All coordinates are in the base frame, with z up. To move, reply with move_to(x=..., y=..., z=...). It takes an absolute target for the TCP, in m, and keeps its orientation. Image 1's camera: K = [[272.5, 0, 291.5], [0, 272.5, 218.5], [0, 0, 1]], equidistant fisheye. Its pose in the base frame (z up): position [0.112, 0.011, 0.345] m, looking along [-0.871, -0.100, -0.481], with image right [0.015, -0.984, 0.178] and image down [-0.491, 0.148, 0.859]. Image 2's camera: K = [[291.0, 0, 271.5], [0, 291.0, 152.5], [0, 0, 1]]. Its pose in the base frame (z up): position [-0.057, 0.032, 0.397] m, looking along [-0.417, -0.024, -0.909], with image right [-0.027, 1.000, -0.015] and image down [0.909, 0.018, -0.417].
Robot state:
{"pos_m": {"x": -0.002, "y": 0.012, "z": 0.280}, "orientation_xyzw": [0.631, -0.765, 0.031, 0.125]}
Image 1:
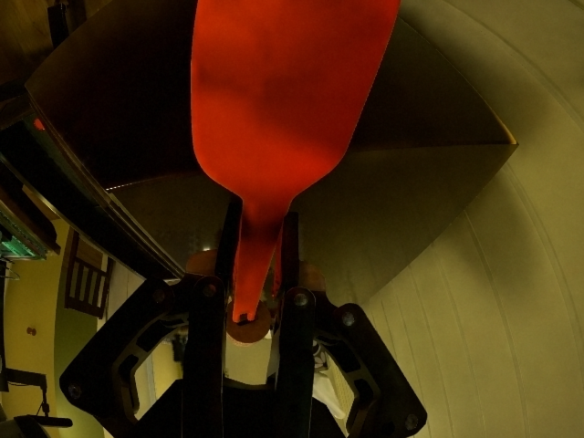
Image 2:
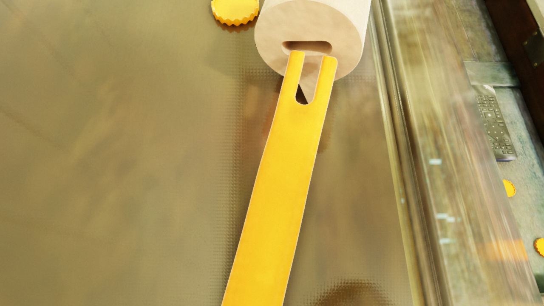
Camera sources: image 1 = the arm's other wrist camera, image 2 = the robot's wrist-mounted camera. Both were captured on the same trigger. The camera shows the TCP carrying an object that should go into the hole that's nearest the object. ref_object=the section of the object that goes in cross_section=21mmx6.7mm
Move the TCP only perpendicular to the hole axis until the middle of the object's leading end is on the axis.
move_to(x=-0.003, y=0.008, z=0.280)

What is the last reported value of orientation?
[0.631, -0.765, 0.031, 0.125]
